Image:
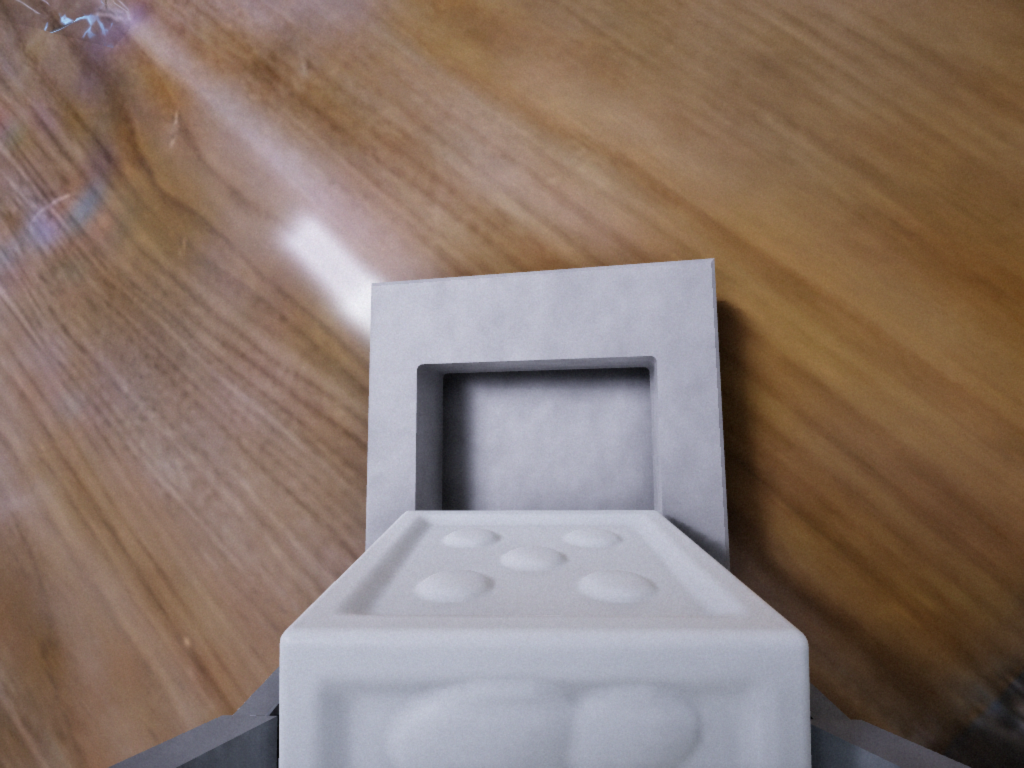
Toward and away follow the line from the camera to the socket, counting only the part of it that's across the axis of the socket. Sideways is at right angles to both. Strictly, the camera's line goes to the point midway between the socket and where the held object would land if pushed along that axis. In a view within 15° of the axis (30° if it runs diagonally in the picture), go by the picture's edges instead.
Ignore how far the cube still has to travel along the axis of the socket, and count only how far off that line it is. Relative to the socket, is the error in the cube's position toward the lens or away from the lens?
Away from the lens
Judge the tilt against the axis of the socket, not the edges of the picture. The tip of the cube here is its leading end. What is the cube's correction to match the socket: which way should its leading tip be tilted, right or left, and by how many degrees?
Right, 11 degrees
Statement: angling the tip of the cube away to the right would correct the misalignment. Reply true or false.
true
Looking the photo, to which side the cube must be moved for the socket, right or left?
Left
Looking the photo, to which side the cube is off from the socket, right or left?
Right
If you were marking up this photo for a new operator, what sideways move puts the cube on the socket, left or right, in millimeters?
Left, 17 mm
